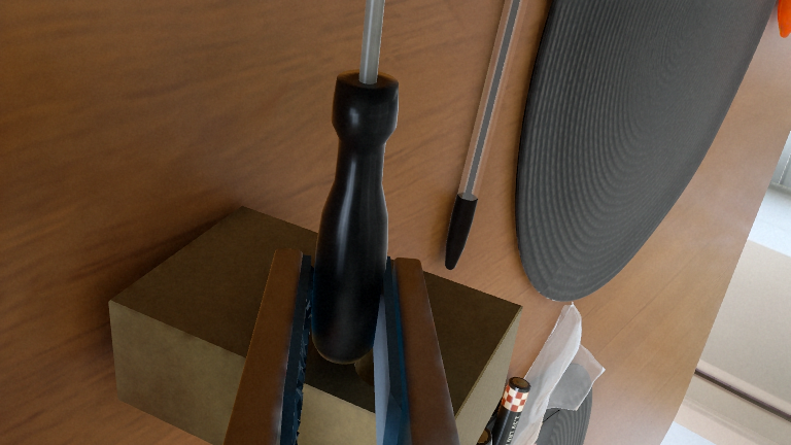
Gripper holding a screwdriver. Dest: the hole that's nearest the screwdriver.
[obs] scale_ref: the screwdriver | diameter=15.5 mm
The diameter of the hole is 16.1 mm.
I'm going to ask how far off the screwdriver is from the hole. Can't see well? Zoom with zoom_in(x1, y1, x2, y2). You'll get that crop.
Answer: zoom_in(220, 120, 520, 420)
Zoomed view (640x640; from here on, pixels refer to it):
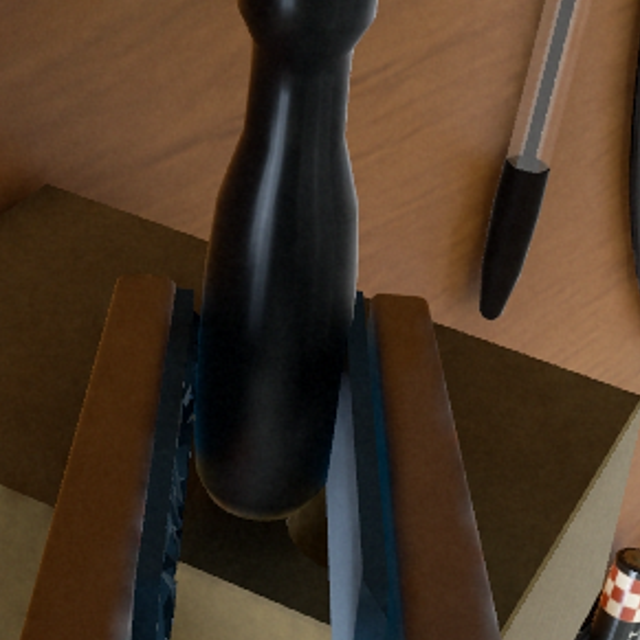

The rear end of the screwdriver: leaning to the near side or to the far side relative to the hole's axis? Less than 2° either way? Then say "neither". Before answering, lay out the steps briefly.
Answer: Leading end at (260, 493)
50 mm back along its center line: (299, 77)
If it were straight, that would be at (298, 81)
The difference has a component of 4.1 px to the far side
At about 4.85 px/mm, that's 4.1 / 4.85 = 0.8 mm
Its rear end leans asin(0.8 / 50) = 1° that way, so its leading end points to the near side
Answer: neither

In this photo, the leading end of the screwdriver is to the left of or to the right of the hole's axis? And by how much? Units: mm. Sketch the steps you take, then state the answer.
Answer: Leading end at (260, 493), hole at (361, 525)
Gap along the axis ≈ 2.8 mm
Pushed straight in, it lands at (258, 512)
Its miss has a component of 103.8 px left
Scale that way ≈ 9.2 px/mm
Offset = 103.8 / 9.2 = 11.3 mm
Answer: 11.3 mm left

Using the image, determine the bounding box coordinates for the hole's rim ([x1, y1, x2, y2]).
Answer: [287, 477, 435, 577]

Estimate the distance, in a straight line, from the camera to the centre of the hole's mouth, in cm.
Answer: 19.1 cm
